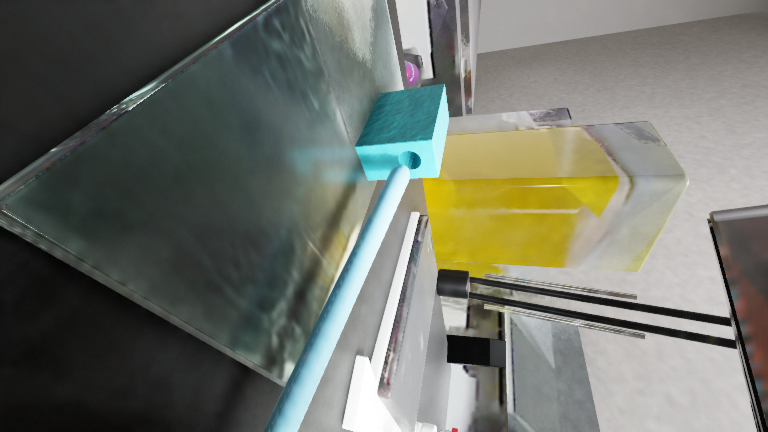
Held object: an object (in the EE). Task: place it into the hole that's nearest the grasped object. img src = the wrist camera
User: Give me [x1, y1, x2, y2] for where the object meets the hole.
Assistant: [360, 140, 470, 250]
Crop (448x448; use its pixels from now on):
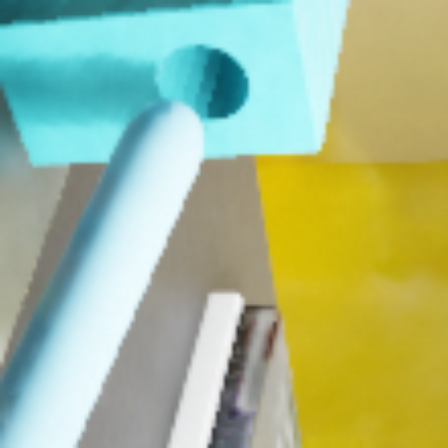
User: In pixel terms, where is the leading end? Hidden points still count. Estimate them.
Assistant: (172, 123)
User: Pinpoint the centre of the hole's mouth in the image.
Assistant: (202, 83)
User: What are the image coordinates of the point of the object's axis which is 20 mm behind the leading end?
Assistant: (111, 252)
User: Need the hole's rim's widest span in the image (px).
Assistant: 94
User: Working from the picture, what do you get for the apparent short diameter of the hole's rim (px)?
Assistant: 74
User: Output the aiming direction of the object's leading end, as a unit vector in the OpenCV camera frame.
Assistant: [0.34, -0.74, 0.58]
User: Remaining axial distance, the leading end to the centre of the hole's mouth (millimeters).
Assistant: 6.6 mm
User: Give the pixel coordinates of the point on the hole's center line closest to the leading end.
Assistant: (192, 121)
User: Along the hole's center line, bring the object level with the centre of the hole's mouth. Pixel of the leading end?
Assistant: (183, 85)
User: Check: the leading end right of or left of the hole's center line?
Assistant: Left
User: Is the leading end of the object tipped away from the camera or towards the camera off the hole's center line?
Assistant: Towards
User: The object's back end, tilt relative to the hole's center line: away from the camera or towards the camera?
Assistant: Away
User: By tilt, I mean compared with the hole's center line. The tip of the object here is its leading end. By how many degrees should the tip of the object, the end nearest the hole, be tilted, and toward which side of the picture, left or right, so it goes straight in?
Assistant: 6° to the left
